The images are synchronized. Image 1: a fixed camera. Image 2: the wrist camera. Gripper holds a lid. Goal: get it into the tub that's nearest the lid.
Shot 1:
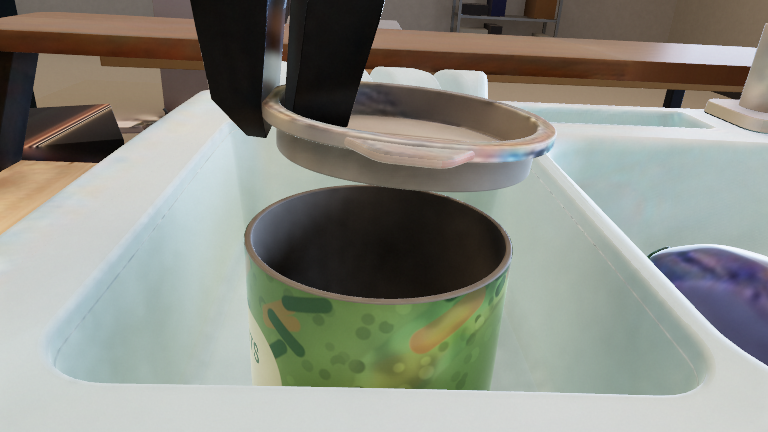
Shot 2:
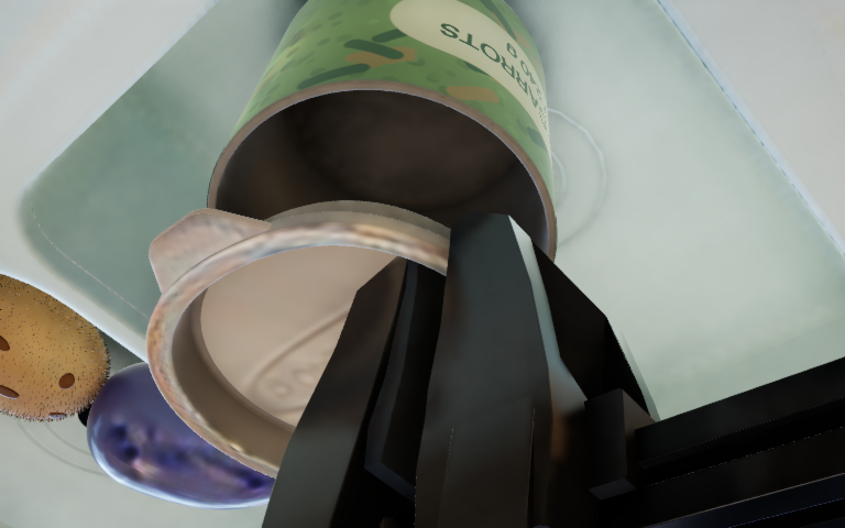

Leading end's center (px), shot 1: (403, 150)
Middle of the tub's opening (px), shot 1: (379, 230)
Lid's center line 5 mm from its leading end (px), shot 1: (406, 129)
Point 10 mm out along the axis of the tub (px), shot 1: (381, 191)
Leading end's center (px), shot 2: (357, 337)
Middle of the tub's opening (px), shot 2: (380, 242)
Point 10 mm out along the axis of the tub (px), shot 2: (373, 277)
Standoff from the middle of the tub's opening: 19.0 mm
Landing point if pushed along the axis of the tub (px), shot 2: (372, 265)
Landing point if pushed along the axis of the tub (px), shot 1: (398, 225)
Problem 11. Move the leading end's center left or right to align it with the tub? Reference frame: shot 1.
Left
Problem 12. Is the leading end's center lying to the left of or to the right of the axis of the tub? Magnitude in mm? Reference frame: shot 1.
Right, 4.5 mm
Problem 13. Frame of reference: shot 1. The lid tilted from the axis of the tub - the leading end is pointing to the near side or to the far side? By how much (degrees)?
Near side, 2°
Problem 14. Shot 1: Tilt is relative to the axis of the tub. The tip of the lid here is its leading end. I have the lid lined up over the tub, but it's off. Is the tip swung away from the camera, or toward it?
Toward the camera.
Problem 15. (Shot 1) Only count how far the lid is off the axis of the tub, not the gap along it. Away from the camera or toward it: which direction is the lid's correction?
Toward the camera.
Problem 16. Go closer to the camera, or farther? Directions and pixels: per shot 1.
Closer.
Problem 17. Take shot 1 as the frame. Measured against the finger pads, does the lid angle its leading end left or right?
Right
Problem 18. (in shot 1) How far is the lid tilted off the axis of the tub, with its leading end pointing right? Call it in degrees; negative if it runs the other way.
-3
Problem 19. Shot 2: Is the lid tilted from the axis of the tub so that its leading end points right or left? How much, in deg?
Right, 1°
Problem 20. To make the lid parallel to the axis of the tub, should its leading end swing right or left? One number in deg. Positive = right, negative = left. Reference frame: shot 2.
-1
